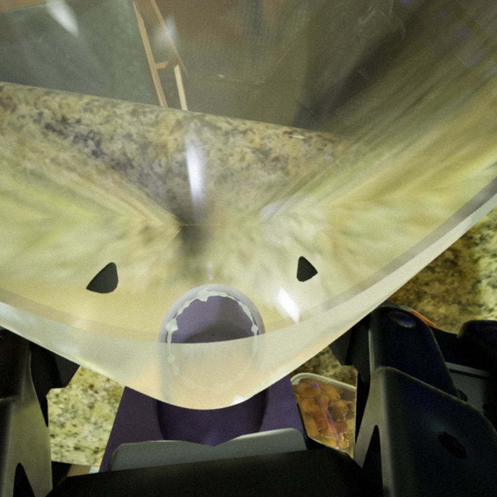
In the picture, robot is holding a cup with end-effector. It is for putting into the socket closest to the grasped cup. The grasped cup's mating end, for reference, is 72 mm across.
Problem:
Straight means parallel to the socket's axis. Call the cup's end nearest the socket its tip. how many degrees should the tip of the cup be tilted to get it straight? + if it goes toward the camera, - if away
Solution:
+6°
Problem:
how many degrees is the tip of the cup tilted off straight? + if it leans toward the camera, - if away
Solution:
-6°
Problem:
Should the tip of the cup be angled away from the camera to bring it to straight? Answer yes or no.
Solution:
no
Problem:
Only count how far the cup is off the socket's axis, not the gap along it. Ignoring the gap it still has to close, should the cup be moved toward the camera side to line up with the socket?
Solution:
Yes
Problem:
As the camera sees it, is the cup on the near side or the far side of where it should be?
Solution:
the far side
